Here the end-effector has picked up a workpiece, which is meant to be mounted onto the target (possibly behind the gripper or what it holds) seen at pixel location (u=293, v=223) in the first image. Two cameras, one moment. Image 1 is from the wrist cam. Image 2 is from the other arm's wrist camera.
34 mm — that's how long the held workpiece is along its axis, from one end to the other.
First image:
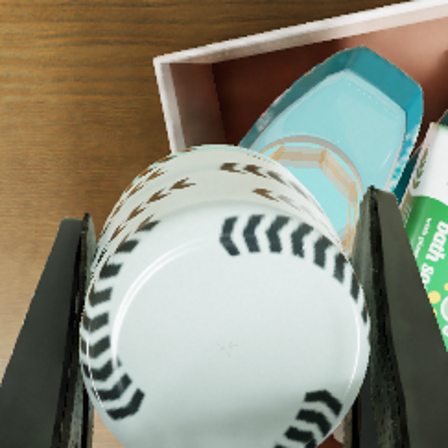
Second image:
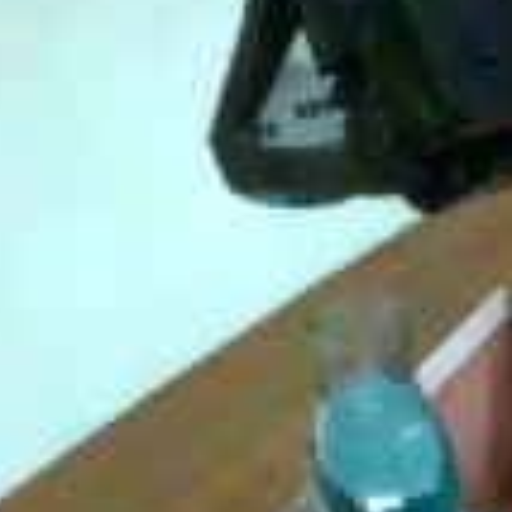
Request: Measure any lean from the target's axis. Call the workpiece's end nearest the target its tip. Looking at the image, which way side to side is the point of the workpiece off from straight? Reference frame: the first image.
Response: Left
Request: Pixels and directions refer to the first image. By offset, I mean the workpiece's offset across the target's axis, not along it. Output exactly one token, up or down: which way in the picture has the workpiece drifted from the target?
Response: up
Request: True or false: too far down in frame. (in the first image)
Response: False
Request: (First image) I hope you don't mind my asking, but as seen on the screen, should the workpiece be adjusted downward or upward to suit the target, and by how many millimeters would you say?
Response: Downward, 3.6 mm
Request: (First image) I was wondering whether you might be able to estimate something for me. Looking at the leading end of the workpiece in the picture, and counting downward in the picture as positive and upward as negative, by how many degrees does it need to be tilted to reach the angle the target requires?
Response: +3°
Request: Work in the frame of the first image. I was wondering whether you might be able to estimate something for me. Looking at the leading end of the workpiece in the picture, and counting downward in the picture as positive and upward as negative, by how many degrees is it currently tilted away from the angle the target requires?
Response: -3°
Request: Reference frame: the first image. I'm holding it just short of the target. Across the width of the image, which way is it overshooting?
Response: To the left.
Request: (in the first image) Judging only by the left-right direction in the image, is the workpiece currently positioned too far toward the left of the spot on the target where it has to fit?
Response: Yes
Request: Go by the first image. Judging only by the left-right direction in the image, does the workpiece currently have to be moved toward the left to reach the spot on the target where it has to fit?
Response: No
